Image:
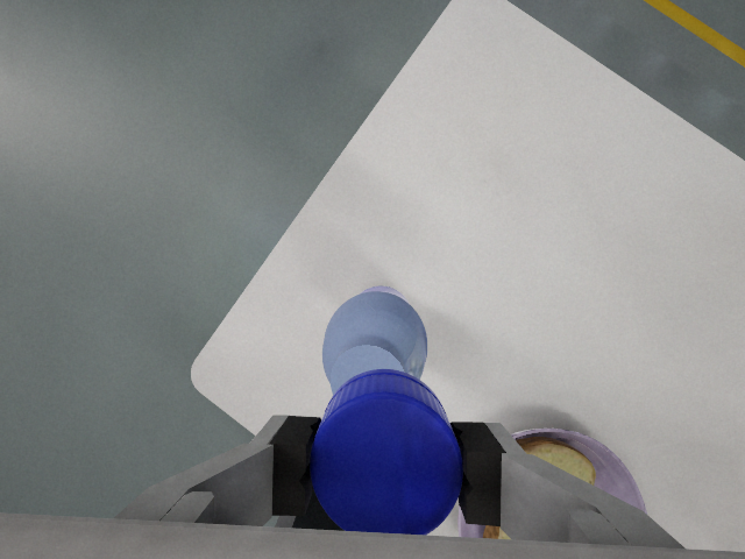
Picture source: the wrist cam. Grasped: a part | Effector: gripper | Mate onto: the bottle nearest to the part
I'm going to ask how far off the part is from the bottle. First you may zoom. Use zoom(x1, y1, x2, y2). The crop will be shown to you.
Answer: zoom(270, 270, 530, 530)
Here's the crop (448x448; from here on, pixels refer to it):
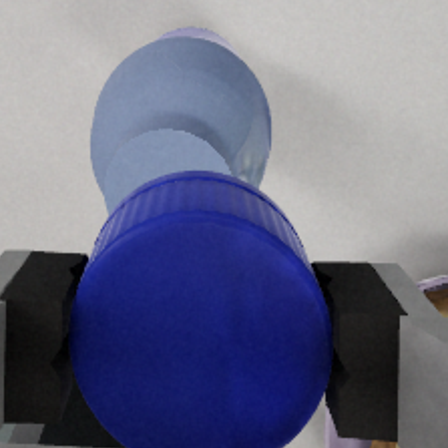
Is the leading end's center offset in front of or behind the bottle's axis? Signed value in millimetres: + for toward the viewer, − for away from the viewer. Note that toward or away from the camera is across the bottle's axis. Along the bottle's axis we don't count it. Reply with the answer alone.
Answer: -1
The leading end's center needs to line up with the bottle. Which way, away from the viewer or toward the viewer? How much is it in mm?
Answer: Toward, 1 mm
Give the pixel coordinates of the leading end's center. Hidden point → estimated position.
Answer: (198, 277)
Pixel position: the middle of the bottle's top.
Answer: (169, 195)
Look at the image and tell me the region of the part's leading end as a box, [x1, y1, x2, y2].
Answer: [91, 169, 307, 386]
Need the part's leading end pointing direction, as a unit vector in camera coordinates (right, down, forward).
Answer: [0.05, 0.01, 1.00]
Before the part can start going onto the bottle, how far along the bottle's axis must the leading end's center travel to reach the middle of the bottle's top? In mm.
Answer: 33 mm
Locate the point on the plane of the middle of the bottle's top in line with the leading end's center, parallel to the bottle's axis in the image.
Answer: (198, 204)
